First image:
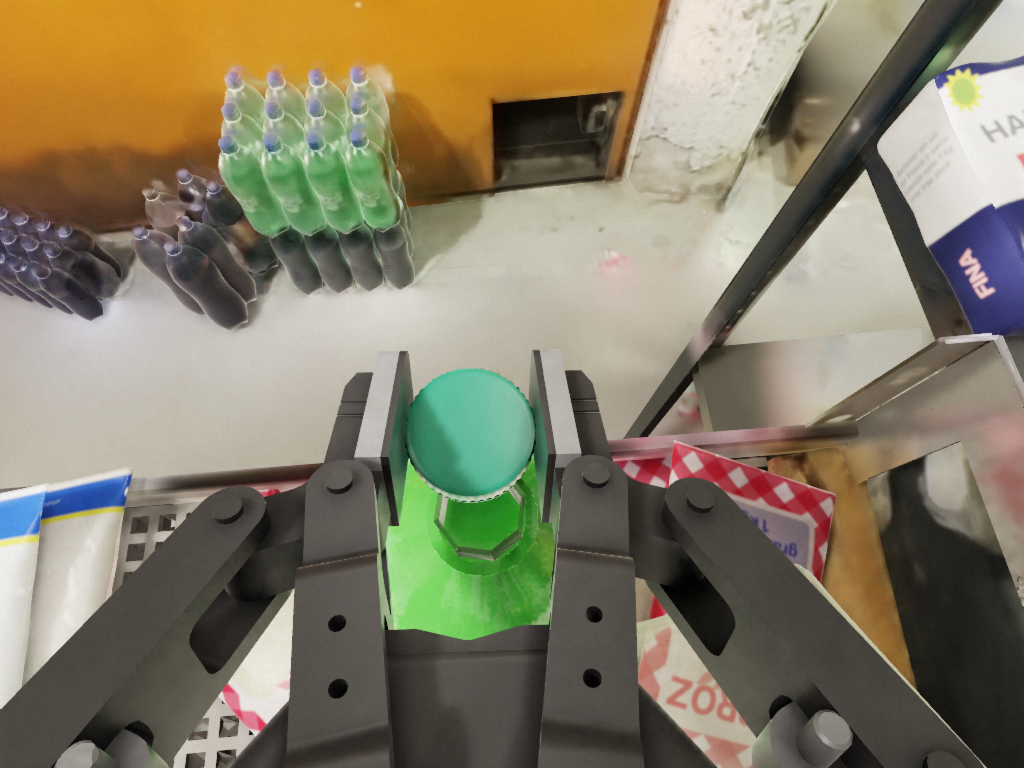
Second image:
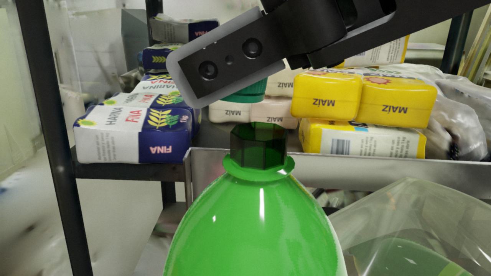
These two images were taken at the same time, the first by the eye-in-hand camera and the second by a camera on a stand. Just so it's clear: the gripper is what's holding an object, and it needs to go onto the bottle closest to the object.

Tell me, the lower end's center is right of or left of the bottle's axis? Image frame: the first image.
left
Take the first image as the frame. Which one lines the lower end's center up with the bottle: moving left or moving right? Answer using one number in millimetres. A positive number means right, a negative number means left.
1.8
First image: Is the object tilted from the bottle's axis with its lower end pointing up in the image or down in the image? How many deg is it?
up, 8.8°
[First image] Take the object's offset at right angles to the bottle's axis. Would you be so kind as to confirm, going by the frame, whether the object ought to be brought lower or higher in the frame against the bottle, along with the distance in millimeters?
Lower, 14.2 mm
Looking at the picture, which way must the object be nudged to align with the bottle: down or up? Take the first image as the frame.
Down
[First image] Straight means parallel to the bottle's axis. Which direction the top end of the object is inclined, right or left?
It is inclined to the right.
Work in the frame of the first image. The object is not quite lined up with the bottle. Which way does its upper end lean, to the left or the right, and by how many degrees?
To the right, 2.4°
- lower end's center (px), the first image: (471, 440)
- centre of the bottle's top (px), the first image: (480, 508)
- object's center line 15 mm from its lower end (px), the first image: (470, 431)
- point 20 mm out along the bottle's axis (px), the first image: (476, 493)
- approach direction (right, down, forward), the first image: [-0.01, 0.38, 0.93]
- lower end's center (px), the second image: (227, 92)
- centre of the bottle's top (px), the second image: (259, 131)
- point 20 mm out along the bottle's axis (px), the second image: (261, 86)
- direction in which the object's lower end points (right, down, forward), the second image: [-0.17, 0.92, 0.35]
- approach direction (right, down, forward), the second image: [-0.02, 0.93, 0.37]
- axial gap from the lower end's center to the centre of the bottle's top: 17.2 mm
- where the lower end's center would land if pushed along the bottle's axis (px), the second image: (227, 130)
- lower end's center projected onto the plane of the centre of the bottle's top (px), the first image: (475, 457)
